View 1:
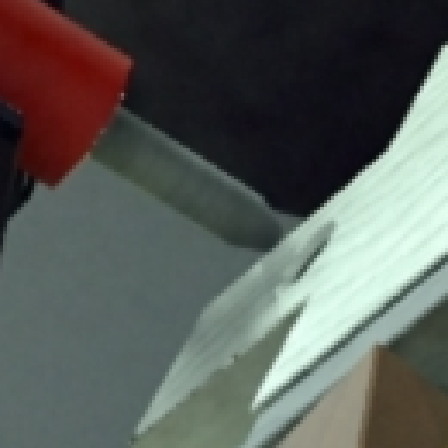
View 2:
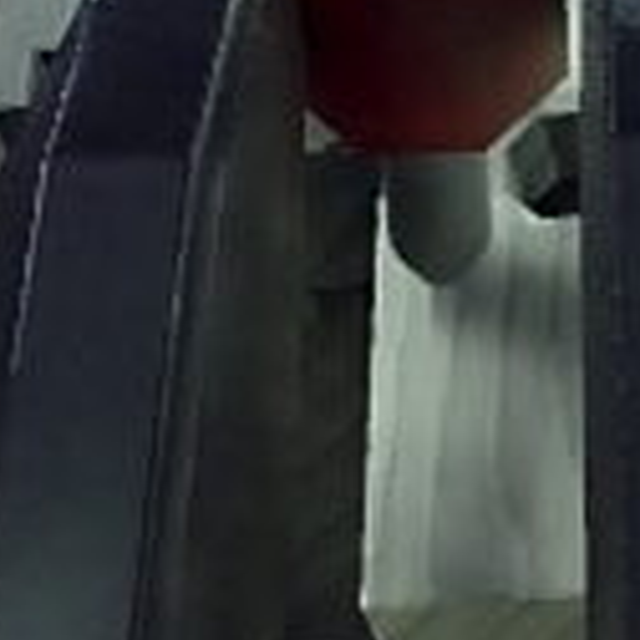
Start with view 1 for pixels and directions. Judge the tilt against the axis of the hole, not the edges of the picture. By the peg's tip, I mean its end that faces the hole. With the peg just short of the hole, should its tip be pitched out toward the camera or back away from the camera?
Out toward the camera
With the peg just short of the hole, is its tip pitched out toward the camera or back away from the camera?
Back away from the camera
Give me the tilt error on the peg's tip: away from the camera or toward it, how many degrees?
Away from the camera, 6.4°
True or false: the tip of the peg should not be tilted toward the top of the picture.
True
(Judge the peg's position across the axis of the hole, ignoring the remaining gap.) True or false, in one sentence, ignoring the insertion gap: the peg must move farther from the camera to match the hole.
False, it must not move farther from the camera.
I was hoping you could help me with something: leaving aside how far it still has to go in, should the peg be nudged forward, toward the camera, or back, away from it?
forward
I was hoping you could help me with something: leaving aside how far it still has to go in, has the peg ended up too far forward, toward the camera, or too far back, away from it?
back
